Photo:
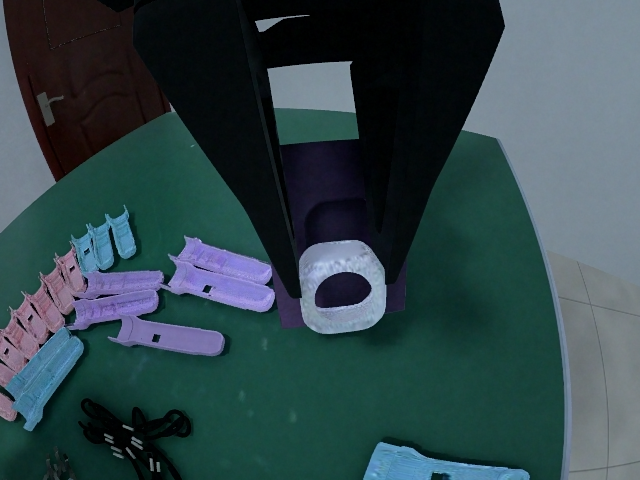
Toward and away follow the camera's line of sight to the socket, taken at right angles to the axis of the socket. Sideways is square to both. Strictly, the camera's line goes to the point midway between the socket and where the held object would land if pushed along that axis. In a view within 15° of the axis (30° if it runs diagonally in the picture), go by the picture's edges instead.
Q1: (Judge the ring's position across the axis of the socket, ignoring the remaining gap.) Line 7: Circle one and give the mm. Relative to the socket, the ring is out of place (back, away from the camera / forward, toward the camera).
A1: Back, away from the camera, 6.7 mm
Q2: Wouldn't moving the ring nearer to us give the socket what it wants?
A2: Yes
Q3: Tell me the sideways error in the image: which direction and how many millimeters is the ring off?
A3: Left, 9.0 mm
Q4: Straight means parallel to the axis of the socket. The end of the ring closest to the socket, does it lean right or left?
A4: It leans right.
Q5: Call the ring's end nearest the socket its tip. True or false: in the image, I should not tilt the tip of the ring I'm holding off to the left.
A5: False
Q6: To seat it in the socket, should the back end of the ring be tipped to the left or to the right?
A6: right
